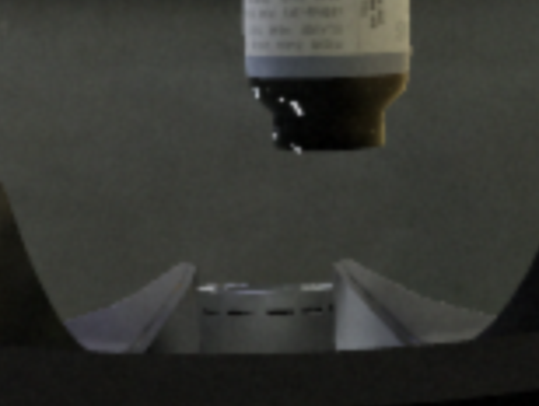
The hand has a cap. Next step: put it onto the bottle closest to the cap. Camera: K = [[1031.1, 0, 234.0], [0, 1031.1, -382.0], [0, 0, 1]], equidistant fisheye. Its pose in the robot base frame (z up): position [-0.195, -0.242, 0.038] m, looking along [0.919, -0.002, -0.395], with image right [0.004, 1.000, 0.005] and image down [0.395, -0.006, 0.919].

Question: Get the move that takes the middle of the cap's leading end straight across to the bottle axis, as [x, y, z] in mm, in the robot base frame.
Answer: [-8.2, 9.0, 0.0]
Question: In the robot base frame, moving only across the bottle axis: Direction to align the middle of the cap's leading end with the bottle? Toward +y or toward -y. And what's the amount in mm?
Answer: 9 mm +y
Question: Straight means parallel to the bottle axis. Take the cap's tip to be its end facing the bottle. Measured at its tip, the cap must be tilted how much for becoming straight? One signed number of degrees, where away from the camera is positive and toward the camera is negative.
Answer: -10.6°
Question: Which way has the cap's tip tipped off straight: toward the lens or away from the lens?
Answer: Away from the lens, by 10.6°.
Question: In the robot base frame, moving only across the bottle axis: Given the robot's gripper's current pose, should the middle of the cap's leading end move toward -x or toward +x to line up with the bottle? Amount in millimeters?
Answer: Unclear from this view: probably between 21 mm -x and 5 mm -x. A closer look or another angle would help.
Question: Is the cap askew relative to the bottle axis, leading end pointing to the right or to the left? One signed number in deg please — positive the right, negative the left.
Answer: -0.8
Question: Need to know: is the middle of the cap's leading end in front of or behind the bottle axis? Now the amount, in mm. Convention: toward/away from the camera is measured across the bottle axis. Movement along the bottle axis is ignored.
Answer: Can't tell exactly from this view: probably between 9 mm in front and 11 mm behind. I'd look again from closer, or from another side.
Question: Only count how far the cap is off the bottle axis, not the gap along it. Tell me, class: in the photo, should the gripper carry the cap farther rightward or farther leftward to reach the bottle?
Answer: It should carry it farther rightward.
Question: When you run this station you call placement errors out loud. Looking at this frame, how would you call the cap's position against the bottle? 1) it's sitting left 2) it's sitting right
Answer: 1
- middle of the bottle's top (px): [328, 145]
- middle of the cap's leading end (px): [266, 287]
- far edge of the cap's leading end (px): [268, 283]
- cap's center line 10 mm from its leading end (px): [267, 348]
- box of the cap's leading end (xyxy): [196, 283, 336, 291]
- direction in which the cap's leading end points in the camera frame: [-0.01, -0.83, 0.56]
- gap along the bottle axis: 24 mm
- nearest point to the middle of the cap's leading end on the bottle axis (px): [329, 298]
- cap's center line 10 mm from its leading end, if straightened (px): [266, 346]
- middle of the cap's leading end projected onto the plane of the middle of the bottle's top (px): [265, 141]
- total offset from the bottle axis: 12 mm
